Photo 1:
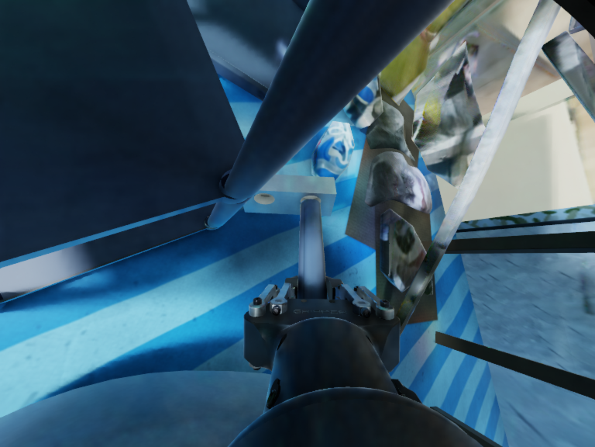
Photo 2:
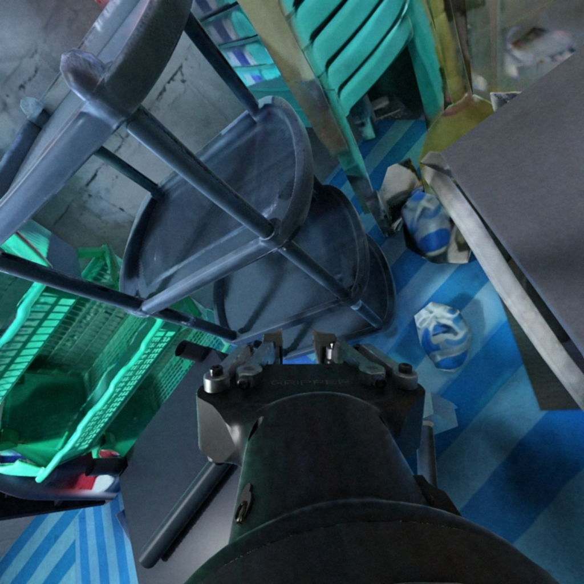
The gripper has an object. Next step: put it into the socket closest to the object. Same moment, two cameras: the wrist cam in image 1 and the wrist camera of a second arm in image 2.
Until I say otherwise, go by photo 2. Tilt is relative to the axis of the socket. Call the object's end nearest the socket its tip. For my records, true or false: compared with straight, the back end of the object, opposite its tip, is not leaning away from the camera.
True

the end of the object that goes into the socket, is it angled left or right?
right

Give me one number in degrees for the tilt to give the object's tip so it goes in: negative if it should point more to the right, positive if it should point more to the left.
+4°

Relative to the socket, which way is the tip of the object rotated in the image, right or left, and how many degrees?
Right, 4 degrees
